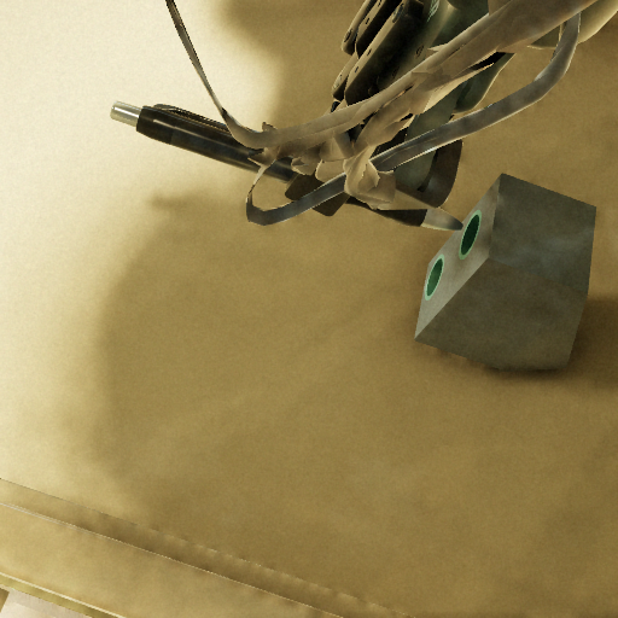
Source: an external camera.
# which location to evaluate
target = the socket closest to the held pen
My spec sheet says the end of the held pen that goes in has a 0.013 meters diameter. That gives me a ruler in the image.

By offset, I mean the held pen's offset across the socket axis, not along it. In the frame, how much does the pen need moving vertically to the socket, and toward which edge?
1.9 mm, toward the bottom edge

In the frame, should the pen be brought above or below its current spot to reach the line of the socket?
Below

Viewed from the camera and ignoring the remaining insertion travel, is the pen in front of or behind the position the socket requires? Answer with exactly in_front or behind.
in_front

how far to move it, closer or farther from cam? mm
farther, 7.2 mm
